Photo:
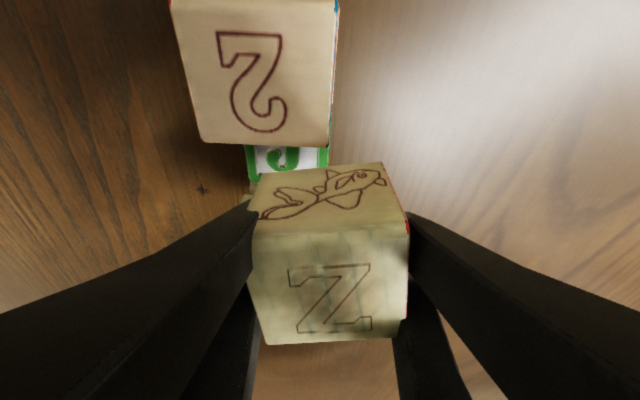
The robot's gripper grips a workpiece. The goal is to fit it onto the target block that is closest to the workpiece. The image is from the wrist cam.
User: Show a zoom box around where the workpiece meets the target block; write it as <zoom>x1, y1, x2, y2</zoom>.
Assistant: <zoom>130, 30, 500, 400</zoom>
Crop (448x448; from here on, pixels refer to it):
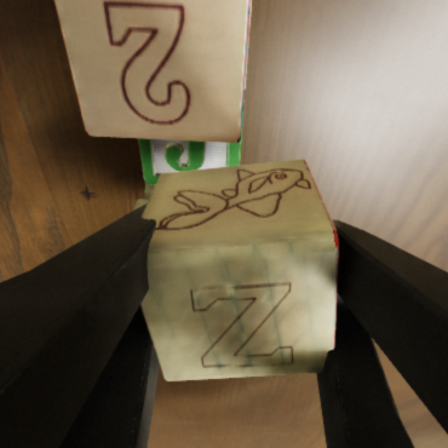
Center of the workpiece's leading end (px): [239, 222]
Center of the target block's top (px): [189, 146]
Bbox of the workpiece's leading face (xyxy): [161, 156, 305, 277]
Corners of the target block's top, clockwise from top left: [130, 93], [245, 99], [238, 190], [143, 185]
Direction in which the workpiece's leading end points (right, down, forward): [0.02, -0.49, 0.87]

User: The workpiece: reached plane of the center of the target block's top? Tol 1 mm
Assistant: No
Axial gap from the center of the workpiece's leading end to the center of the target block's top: 30.6 mm
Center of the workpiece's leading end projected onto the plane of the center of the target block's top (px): [239, 153]
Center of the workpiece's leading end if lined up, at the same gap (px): [174, 214]

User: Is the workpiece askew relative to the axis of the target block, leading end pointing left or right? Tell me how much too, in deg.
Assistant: 1° right

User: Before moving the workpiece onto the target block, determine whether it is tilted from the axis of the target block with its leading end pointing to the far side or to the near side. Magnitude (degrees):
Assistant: 10° to the far side

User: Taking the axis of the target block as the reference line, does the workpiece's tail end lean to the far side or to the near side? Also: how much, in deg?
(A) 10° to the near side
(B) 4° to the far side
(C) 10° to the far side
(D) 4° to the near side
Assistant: A

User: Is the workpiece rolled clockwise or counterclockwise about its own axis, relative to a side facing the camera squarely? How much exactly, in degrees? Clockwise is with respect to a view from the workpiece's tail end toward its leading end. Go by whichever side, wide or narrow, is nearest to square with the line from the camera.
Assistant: 5° counterclockwise

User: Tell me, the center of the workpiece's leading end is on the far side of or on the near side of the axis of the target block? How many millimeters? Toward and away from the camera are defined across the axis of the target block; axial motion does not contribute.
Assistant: 0.4 mm to the far side

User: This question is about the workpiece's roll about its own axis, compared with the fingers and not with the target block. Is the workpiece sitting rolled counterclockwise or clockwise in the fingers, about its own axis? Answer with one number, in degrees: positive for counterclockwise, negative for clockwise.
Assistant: 9

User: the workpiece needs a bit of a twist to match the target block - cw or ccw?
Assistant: cw

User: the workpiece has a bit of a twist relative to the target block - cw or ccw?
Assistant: ccw
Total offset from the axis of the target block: 14.8 mm
